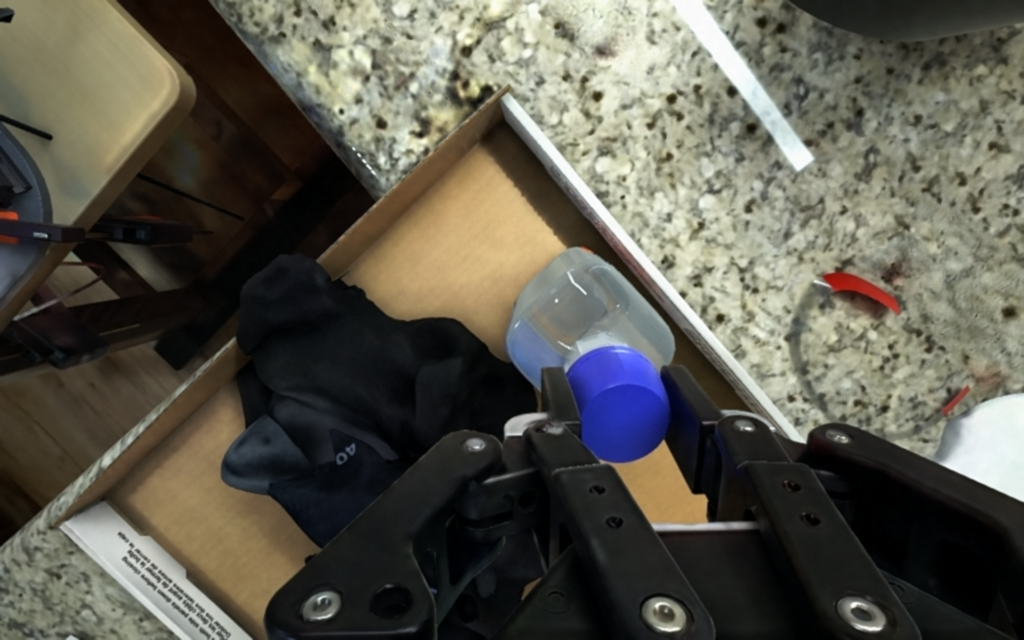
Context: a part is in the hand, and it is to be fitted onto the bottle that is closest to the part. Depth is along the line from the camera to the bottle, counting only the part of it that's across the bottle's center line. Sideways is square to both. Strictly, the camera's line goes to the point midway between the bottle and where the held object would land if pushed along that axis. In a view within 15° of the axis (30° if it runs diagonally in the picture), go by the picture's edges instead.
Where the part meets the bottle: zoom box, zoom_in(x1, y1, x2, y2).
zoom_in(530, 300, 680, 450)
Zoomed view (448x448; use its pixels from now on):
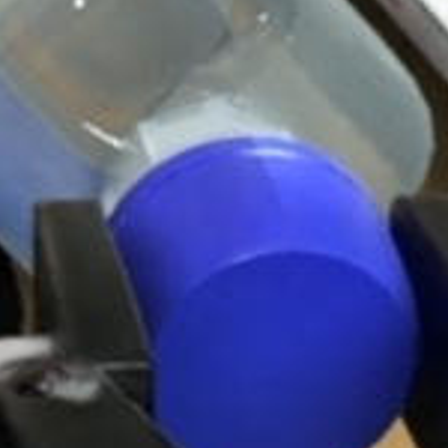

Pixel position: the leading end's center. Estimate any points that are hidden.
(237, 270)

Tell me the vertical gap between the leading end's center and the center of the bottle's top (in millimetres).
14 mm

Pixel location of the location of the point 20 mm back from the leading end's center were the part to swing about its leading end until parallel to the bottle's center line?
(265, 334)

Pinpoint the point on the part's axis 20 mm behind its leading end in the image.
(278, 363)

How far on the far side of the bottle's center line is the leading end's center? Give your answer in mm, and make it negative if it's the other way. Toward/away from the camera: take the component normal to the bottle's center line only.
0

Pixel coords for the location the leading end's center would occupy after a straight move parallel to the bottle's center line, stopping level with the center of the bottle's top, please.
(221, 234)

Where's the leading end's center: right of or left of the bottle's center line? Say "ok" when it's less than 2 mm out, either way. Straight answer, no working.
ok

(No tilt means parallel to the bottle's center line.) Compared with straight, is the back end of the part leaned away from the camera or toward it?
Away from the camera

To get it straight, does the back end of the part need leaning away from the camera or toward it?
Toward the camera

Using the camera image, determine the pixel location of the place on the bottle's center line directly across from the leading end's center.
(240, 273)

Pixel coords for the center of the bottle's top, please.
(224, 236)

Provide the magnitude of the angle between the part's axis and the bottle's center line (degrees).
9.4°
